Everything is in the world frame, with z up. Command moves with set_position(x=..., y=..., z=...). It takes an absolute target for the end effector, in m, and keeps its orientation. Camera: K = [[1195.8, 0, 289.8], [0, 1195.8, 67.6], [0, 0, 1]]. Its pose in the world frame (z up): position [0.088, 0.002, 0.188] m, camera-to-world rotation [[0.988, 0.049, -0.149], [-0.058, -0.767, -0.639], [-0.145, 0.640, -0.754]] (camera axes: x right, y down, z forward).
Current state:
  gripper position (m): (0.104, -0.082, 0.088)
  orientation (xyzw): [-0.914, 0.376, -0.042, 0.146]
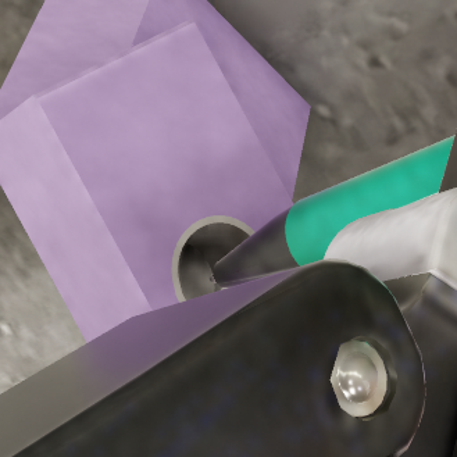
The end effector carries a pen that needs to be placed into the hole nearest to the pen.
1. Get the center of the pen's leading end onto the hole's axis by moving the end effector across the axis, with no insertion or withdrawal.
set_position(x=0.106, y=-0.082, z=0.086)

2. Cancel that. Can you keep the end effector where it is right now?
set_position(x=0.104, y=-0.082, z=0.088)
